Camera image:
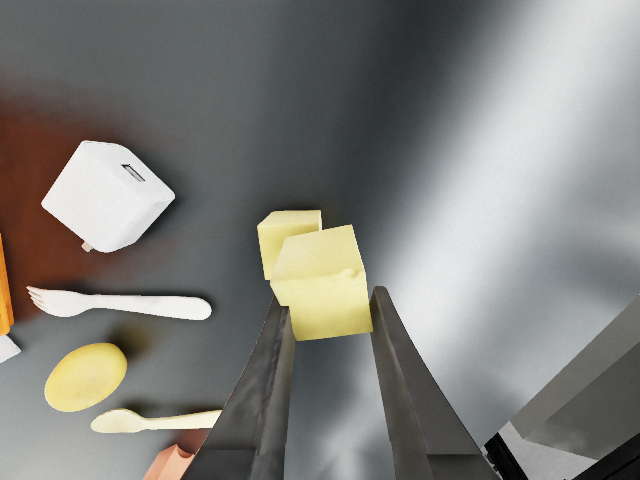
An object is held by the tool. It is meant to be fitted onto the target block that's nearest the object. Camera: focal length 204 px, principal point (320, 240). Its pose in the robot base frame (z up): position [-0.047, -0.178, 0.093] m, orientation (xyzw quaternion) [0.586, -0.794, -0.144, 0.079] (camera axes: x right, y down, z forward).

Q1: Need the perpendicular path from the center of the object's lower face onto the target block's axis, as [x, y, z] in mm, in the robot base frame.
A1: [5.4, 19.5, 0.0]
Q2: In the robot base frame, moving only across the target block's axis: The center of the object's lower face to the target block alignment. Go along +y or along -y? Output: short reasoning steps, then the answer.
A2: Move right ≈ -19.4 mm, along [-0.53, -0.85, 0.00]
Move to the far side ≈ 5.8 mm, along [-0.85, 0.53, 0.00]
y: -19.4 × -0.85 + 5.8 × 0.53 = 19.6 mm
Answer: +y
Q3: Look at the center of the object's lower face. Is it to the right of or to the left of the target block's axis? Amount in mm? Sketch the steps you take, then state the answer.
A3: Leading end at (325, 258), target block at (290, 253)
Gap along the axis ≈ 7.3 mm
Pushed straight on, it lands at (325, 252)
Its miss has a component of 34.3 px right
Scale that way ≈ 1.77 px/mm
Offset = 34.3 / 1.77 = 19.4 mm
Answer: 19.4 mm right
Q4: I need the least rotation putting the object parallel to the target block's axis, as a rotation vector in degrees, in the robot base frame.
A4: [3, 12, 0]
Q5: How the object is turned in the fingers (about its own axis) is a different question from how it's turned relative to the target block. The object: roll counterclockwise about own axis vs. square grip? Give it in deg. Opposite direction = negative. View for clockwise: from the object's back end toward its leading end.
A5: 10
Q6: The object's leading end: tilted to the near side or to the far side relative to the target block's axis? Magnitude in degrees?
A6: 12° to the near side
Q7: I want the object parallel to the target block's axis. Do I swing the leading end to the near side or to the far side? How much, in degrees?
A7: 12° to the far side
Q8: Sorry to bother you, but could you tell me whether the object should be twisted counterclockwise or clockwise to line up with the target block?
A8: Clockwise
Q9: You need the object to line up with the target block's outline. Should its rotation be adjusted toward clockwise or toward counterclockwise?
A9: It should be adjusted toward clockwise.
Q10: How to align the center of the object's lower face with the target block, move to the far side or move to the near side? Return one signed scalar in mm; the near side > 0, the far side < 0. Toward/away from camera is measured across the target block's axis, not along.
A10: -5.8
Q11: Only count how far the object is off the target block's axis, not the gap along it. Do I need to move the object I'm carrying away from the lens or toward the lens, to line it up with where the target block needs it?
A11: I need to move it away from the lens.
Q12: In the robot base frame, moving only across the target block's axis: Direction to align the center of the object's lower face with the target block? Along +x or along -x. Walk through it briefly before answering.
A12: Move right ≈ -19.4 mm, along [-0.53, -0.85, 0.00]
Move to the far side ≈ 5.8 mm, along [-0.85, 0.53, 0.00]
x: -19.4 × -0.53 + 5.8 × -0.85 = 5.4 mm
Answer: +x
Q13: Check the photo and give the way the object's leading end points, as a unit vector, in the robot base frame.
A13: [0.21, -0.04, -0.98]
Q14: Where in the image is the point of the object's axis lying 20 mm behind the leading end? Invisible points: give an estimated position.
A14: (325, 284)
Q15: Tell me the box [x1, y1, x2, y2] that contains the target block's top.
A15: [256, 223, 321, 280]
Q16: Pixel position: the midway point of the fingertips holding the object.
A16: (328, 298)
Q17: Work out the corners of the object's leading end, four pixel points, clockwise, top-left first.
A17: (284, 237), (352, 223), (362, 277), (303, 286)
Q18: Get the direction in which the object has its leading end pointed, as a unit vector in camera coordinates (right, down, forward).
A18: [0.02, -0.52, 0.86]
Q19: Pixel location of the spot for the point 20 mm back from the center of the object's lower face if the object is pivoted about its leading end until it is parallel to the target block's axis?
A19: (324, 276)
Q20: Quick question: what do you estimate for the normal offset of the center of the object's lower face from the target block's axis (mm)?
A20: 20.2
